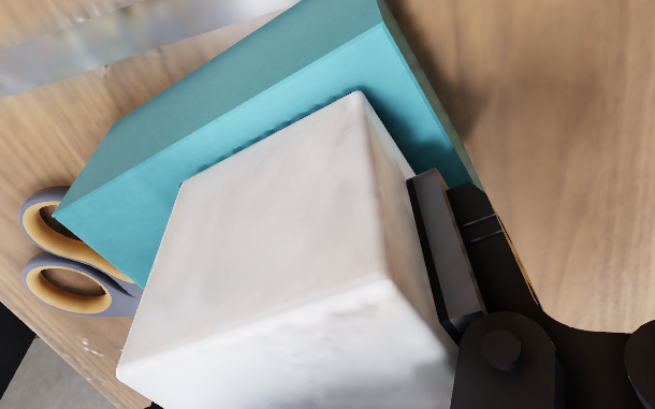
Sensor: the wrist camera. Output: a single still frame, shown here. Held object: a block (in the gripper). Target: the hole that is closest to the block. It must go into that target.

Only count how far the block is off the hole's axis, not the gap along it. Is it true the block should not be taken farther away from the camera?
No
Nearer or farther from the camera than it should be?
nearer
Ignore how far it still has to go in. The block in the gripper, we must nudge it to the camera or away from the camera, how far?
Away from the camera, 5.1 mm.
